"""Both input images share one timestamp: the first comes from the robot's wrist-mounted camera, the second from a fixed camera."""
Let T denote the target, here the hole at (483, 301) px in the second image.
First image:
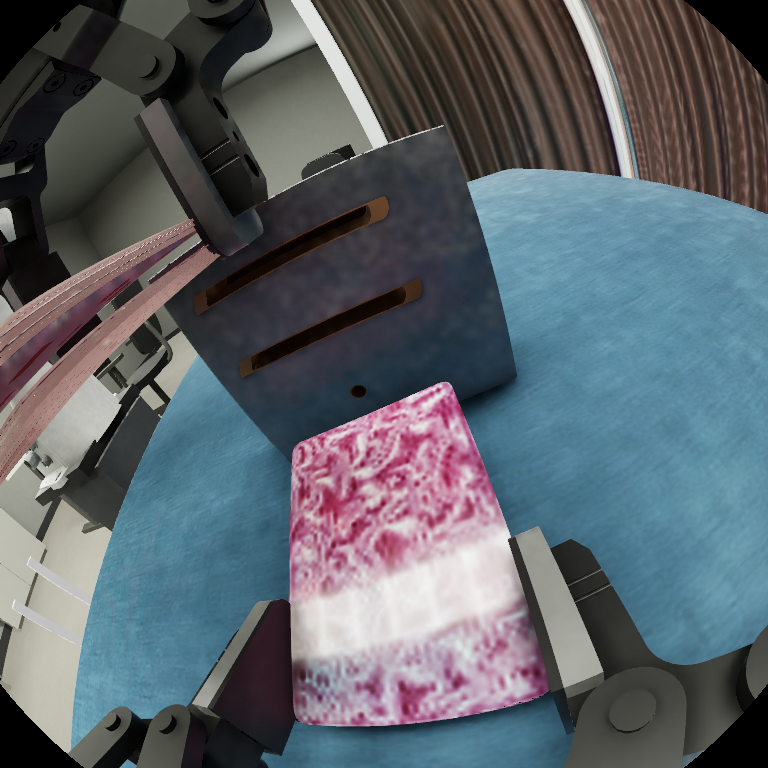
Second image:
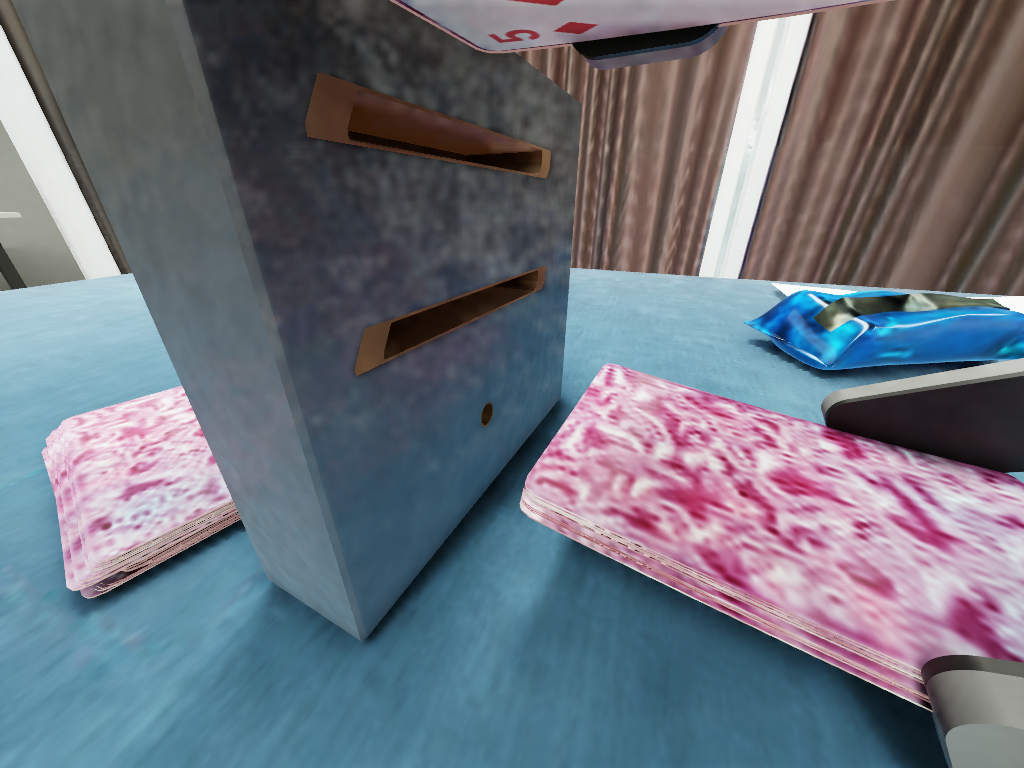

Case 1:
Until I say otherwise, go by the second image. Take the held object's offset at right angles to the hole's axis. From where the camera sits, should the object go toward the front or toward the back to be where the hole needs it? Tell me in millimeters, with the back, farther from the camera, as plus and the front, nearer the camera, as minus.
-13 mm
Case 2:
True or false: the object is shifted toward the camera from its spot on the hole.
False
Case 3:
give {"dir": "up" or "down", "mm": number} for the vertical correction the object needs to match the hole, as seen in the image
{"dir": "up", "mm": 22}
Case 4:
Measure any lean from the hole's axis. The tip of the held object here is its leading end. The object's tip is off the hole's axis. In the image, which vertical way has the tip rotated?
Up
